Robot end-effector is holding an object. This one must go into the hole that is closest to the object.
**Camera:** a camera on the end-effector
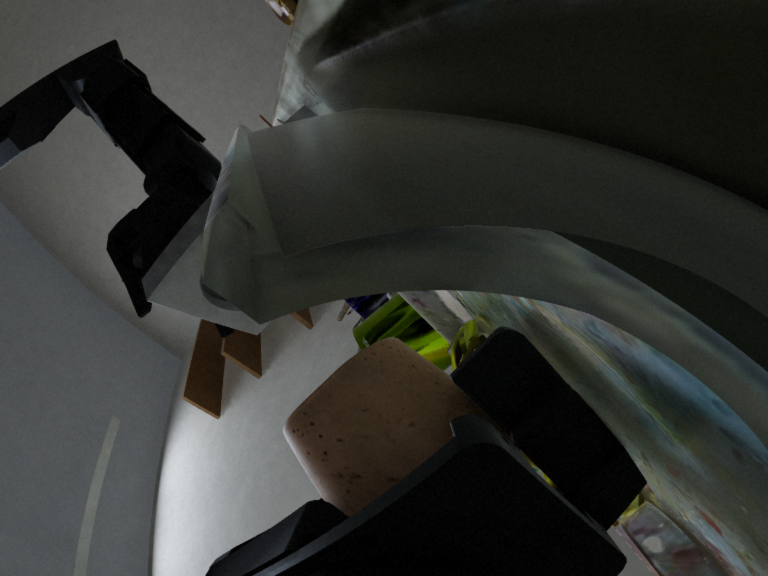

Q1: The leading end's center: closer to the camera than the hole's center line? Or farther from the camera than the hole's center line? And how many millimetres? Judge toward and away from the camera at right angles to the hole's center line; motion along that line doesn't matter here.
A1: Closer, 14.5 mm
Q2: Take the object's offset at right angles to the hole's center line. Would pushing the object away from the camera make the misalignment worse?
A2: No
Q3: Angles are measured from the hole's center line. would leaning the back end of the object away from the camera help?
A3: no
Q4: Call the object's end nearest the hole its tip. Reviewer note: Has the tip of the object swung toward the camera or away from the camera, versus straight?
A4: The tip has swung 6° toward the camera.
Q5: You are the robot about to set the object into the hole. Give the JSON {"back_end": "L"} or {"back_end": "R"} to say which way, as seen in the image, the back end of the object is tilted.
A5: {"back_end": "R"}
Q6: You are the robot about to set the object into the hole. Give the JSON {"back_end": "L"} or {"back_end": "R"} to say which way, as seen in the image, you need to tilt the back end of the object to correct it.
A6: {"back_end": "L"}
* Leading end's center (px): (341,385)
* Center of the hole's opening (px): (258,268)
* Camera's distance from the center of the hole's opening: 24.3 cm
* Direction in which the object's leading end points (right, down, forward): [-0.68, -0.67, 0.31]
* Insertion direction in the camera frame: [-0.60, -0.68, 0.42]
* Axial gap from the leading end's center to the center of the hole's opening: 107.0 mm
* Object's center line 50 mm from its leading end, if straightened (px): (400,463)
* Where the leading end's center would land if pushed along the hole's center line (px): (255,254)
